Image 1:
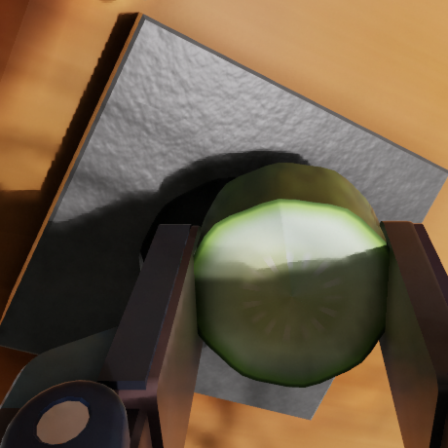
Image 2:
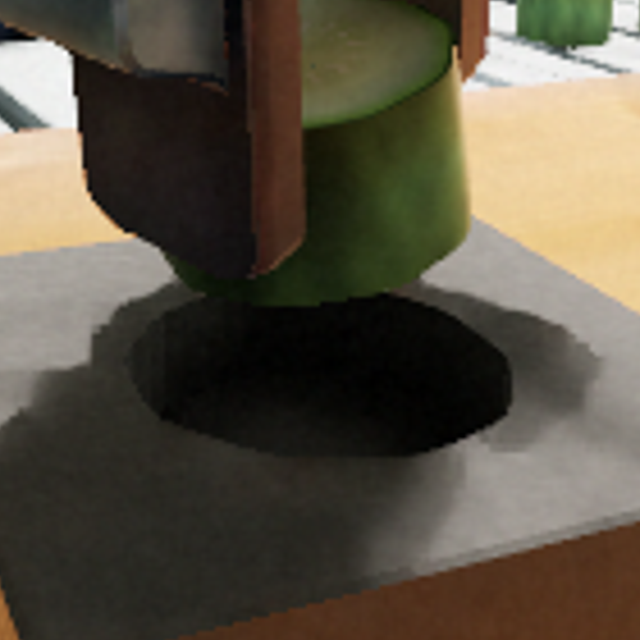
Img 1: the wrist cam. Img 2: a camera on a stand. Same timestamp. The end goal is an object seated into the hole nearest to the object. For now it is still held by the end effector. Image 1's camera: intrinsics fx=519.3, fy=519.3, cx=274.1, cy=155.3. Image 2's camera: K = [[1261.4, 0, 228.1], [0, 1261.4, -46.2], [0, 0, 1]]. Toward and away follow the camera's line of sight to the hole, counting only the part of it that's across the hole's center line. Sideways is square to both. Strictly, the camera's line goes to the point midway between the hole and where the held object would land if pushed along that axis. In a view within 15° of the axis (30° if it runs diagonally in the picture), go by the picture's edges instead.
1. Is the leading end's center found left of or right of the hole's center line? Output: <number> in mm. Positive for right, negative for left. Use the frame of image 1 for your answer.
12.2

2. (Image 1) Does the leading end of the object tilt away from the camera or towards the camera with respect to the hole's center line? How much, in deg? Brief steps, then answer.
Leading end at (289, 244)
10 mm back along its center line: (290, 268)
If it were straight, that would be at (305, 267)
The difference has a component of 5.6 px towards the camera
At about 4.57 px/mm, that's 5.6 / 4.57 = 1.2 mm
Its rear end leans asin(1.2 / 10) = 7° that way, so its leading end points away from the camera
Answer: Away, 7°

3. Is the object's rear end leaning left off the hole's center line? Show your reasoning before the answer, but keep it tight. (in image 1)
Leading end at (289, 244)
10 mm back along its center line: (290, 268)
If it were straight, that would be at (305, 267)
The difference has a component of 13.5 px left
At about 5.37 px/mm, that's 13.5 / 5.37 = 2.5 mm
Its rear end leans asin(2.5 / 10) = 14° that way, so its leading end points right
Answer: Yes

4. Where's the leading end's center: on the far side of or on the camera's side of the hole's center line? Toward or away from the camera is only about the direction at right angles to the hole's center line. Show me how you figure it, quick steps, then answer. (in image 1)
Image 1: leading end at (289, 244), hole at (232, 260)
Image 2: leading end at (314, 209), hole at (319, 358)
Let g be the gap along the axis, d the offset away from image 1's camera, and s the offset to the right in image 1
s ≈ 12.2 mm
In image 1 it looks 2.0 mm out along the axis: 0.49 g + 0.87 d - 0.09 s = 2.0
In image 2 it looks 16.1 mm out along the axis: 0.9 g - 0.07 d + 0.43 s = 16.1
Solving: g = 11.8 mm, d = -3.1 mm
Answer: Camera's side

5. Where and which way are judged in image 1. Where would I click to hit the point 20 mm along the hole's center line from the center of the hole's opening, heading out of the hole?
(253, 308)

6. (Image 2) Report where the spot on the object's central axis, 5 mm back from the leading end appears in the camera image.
(308, 171)

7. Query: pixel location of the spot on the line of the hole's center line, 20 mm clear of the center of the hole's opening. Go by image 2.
(326, 175)

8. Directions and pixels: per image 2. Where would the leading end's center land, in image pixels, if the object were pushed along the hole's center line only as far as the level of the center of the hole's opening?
(311, 308)

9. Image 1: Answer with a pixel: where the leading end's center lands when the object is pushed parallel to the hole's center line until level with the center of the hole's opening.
(274, 222)

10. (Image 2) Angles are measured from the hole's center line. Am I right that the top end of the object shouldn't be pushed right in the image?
No

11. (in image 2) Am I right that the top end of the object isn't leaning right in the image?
Yes

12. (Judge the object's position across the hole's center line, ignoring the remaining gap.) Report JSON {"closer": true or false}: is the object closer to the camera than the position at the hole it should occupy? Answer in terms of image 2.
{"closer": false}
